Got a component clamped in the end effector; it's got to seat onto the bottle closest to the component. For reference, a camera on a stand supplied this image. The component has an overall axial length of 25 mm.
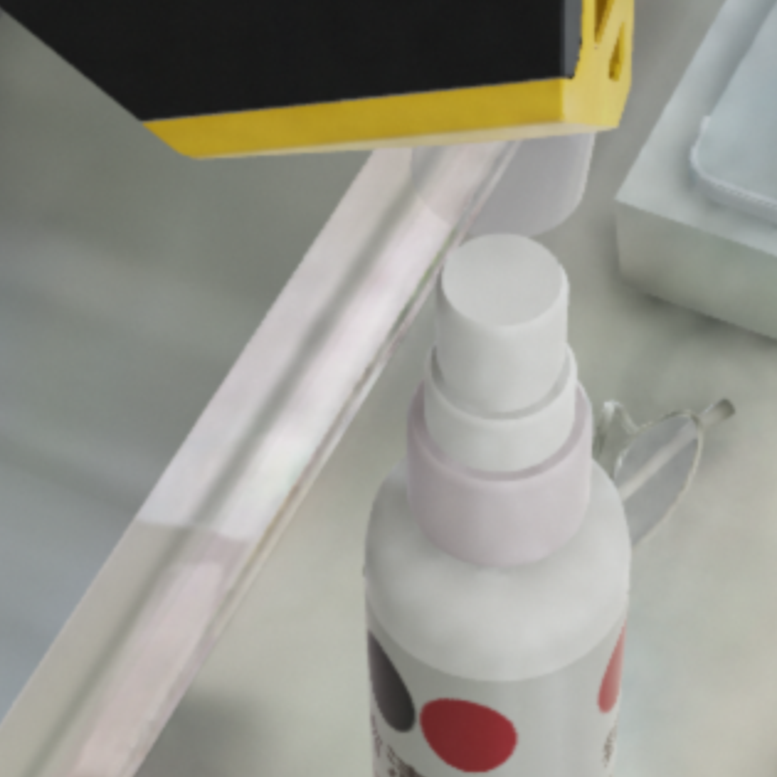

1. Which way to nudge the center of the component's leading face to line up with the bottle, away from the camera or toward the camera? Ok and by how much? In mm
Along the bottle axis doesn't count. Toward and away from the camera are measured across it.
toward, 3.0 mm
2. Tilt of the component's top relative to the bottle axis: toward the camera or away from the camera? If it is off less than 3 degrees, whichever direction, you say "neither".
neither
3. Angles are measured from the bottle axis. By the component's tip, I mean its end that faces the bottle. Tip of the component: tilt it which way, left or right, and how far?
5.5° to the right
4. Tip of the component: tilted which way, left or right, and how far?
5.5° to the left
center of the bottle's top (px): (502, 278)
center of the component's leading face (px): (498, 170)
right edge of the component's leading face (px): (585, 178)
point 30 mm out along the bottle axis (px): (509, 57)
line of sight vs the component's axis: 40.7 degrees
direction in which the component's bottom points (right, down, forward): [-0.05, 0.56, 0.83]
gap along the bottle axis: 11.9 mm
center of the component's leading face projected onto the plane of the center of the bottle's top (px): (495, 254)
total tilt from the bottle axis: 5.8 degrees
